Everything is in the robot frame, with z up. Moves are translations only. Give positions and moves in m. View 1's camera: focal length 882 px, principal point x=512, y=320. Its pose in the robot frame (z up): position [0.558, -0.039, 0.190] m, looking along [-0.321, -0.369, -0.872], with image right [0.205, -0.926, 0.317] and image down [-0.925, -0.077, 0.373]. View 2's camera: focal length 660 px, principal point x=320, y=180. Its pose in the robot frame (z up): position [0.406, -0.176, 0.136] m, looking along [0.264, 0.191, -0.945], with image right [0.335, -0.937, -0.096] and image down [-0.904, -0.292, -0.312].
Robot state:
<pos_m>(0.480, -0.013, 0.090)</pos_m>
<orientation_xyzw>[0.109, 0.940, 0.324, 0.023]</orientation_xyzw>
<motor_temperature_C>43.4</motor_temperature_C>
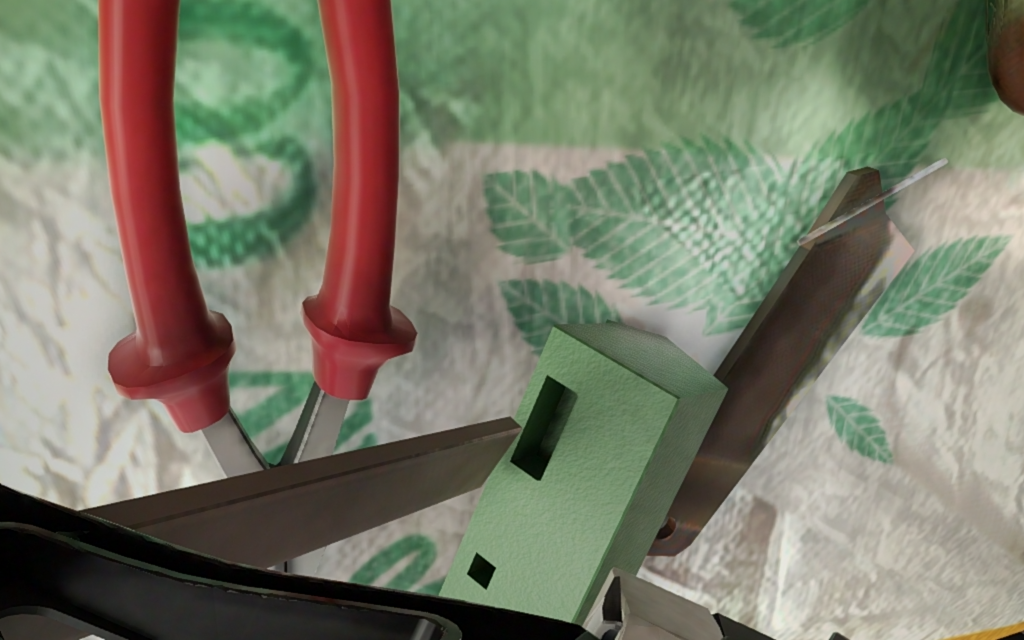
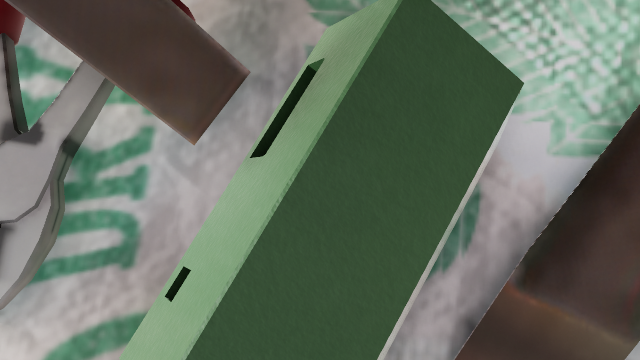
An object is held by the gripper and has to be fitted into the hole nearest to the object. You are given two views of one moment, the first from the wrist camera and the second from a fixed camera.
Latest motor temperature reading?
43.4 C
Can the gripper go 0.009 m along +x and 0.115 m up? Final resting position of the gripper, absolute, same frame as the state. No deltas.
(0.489, -0.013, 0.205)
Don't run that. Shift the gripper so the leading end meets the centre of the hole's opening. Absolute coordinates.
(0.486, -0.026, 0.087)
